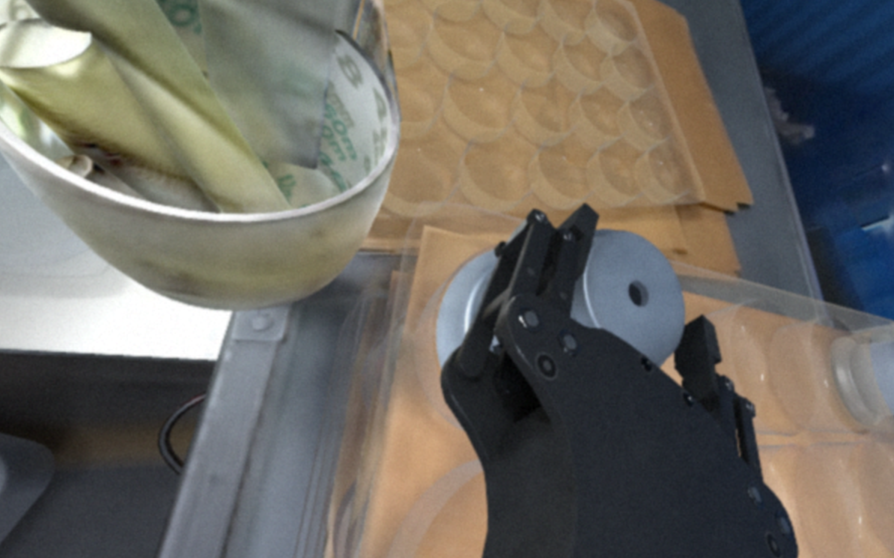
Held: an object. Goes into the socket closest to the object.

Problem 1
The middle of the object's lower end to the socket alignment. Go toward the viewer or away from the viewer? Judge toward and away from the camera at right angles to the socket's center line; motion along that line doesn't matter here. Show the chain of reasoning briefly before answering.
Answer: Leading end at (526,334), socket at (532,333)
Gap along the axis ≈ 1.7 mm
Pushed straight in, it lands at (524,335)
Its miss has a component of 7.7 px toward the viewer
Scale that way ≈ 1.73 px/mm
Offset = 7.7 / 1.73 = 4.5 mm
Final answer: away
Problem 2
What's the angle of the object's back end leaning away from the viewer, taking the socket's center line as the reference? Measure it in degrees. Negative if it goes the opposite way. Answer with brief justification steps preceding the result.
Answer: If it were straight, the object would be seen about 30° from end-on
It's seen about 31° from end-on
Its back end leans 31 - 30 = 1° away from the viewer, so its leading end points toward the viewer
Final answer: 1
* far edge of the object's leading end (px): (591,310)
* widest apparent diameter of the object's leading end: 189 px
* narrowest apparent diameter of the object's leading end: 162 px
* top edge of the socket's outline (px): (501,241)
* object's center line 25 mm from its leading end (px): (552,325)
